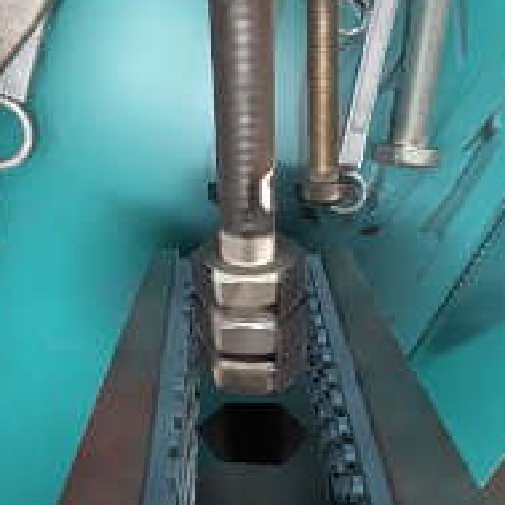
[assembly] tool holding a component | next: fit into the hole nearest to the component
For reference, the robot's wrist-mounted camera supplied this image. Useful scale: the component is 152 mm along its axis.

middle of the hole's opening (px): (252, 431)
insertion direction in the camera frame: [0.05, 0.98, 0.22]
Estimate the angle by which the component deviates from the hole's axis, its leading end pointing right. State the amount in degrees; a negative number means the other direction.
0
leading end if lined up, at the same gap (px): (251, 363)
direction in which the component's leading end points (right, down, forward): [0.07, 0.91, 0.40]
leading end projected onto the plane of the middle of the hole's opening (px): (252, 430)
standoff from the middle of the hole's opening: 13.6 mm
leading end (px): (251, 363)
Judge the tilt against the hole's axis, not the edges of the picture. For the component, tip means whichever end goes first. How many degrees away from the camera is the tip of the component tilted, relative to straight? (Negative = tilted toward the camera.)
11°
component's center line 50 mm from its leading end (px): (243, 85)
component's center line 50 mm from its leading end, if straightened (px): (244, 78)
